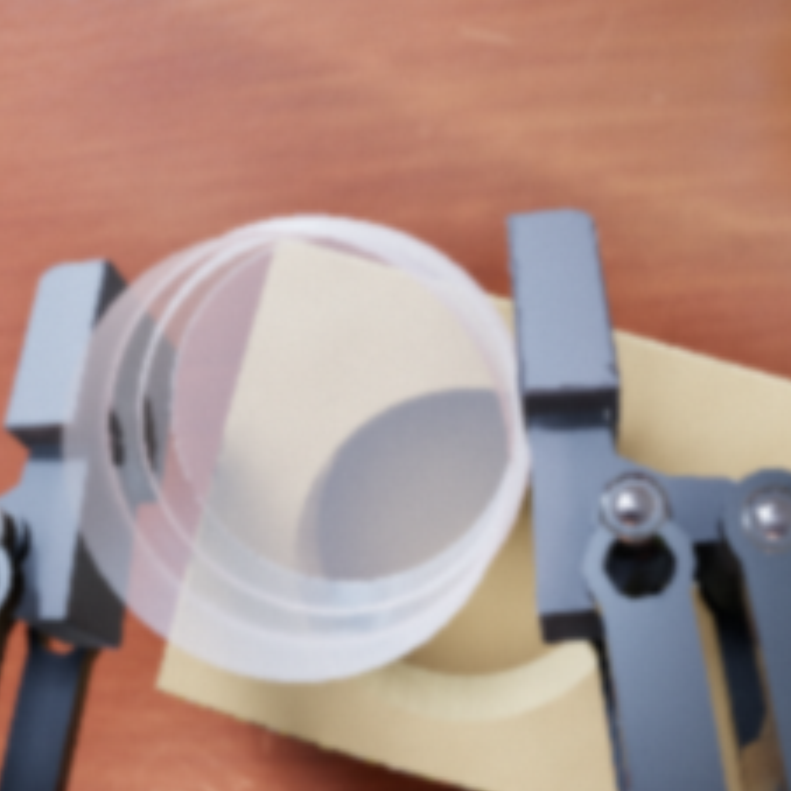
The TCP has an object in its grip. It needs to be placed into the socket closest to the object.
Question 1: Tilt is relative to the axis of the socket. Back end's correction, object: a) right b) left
a

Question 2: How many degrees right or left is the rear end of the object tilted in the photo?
3° left.

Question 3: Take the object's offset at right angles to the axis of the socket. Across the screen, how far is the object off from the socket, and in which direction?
12.5 mm to the left

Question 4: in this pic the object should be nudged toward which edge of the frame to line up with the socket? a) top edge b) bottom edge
b

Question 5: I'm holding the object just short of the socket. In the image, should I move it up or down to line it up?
down

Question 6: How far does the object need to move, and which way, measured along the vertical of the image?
17.3 mm toward the bottom

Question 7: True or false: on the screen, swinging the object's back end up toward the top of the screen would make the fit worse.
False
